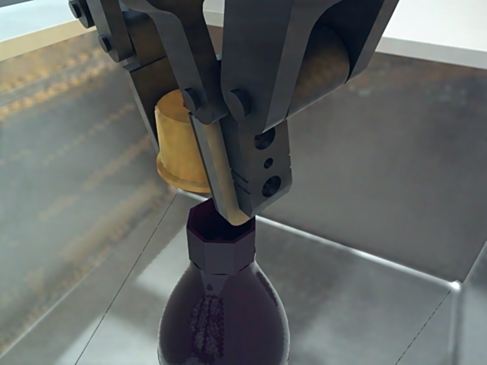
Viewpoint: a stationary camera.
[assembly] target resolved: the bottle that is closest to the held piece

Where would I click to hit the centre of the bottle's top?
(221, 218)
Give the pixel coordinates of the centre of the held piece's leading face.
(210, 161)
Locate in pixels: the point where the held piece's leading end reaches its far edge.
(209, 136)
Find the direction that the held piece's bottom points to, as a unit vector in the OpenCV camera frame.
[-0.01, 0.82, 0.57]
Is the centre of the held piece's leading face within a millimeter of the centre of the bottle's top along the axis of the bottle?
no
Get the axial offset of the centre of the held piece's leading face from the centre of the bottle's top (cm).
2.59 cm
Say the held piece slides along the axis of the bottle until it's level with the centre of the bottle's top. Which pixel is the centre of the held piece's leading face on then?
(212, 222)
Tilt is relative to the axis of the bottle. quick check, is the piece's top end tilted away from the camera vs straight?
yes
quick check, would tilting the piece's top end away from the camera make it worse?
yes
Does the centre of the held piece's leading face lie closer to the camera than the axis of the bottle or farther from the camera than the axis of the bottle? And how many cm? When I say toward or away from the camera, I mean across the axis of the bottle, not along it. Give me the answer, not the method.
closer, 0.17 cm
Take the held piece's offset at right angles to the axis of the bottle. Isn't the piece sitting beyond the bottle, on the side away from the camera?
No
